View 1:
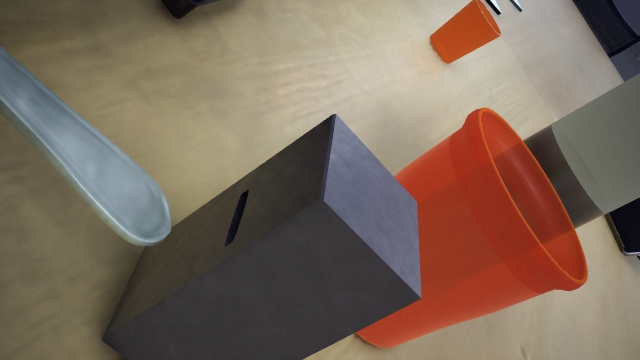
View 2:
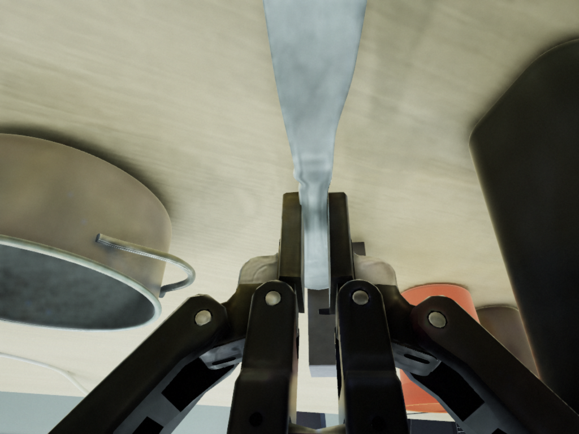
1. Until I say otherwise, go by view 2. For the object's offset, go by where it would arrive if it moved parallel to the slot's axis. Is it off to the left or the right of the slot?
left
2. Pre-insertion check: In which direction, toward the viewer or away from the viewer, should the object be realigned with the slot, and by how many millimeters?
Toward the viewer, 9.8 mm
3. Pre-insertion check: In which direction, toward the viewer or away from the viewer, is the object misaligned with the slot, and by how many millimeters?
Away from the viewer, 9.8 mm
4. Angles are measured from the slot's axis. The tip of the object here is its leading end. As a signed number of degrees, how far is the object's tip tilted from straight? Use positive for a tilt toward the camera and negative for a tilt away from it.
-3°
